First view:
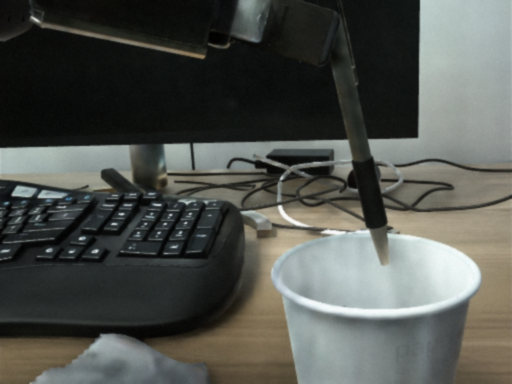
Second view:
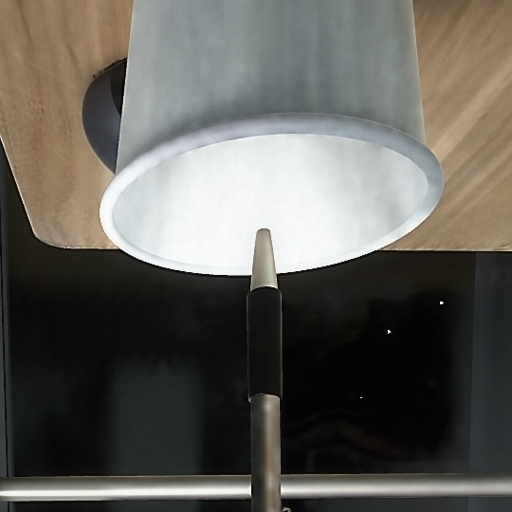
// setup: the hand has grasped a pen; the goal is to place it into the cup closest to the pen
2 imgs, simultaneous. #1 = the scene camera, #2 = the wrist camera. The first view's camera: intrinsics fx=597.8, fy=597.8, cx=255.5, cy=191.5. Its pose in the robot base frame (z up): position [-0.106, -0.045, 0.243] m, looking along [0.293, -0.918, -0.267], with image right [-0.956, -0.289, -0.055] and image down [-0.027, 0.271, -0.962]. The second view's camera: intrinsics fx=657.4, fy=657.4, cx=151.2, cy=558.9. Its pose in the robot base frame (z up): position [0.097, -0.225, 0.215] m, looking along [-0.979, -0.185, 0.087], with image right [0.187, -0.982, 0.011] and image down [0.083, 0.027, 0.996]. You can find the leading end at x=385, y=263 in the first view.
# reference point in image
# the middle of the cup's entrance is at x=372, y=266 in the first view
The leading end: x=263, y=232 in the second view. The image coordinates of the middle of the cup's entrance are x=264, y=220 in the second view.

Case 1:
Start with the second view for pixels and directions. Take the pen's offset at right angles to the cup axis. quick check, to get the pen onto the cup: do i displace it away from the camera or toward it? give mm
toward the camera, 6 mm
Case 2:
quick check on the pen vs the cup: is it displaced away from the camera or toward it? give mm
away from the camera, 6 mm
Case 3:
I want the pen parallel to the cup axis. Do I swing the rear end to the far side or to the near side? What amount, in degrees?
far side, 11.7 degrees
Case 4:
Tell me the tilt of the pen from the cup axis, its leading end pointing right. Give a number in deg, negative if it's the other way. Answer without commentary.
-0.8
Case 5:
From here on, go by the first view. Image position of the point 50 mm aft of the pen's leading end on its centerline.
x=361, y=155
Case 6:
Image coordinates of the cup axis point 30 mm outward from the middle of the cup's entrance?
x=372, y=200
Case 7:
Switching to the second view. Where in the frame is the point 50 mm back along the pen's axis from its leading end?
x=265, y=404
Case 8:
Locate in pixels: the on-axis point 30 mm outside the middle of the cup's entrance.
x=263, y=333
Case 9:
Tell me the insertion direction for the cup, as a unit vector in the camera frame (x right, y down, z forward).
[-0.01, -1.00, -0.09]
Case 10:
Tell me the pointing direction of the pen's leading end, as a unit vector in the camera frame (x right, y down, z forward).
[0.01, -0.99, 0.12]
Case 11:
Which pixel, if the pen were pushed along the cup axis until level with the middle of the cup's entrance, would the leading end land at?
x=263, y=228
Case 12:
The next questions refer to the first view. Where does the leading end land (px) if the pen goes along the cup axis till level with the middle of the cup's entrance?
x=385, y=265
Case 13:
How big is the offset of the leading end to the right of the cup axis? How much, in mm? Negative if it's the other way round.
+5
